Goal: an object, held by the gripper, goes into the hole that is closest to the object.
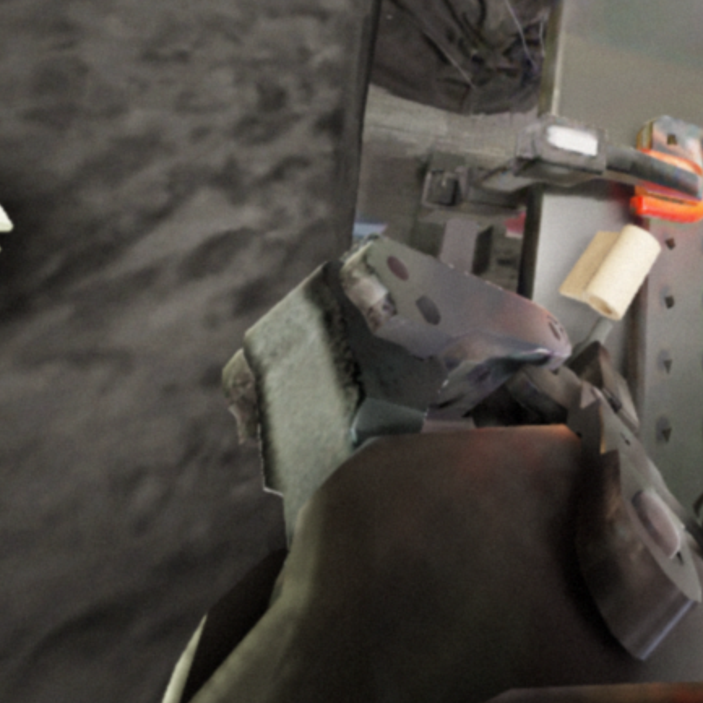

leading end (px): (605, 321)
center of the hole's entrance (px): (600, 305)
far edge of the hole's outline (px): (598, 309)
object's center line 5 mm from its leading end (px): (598, 333)
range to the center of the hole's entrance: 17.9 cm
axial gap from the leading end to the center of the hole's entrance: 4 mm
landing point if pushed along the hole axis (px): (611, 311)
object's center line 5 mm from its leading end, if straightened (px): (597, 333)

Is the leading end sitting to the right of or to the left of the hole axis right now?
right

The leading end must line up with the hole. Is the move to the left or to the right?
left

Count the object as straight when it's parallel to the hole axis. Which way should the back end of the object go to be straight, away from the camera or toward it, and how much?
Away from the camera, 6 degrees.
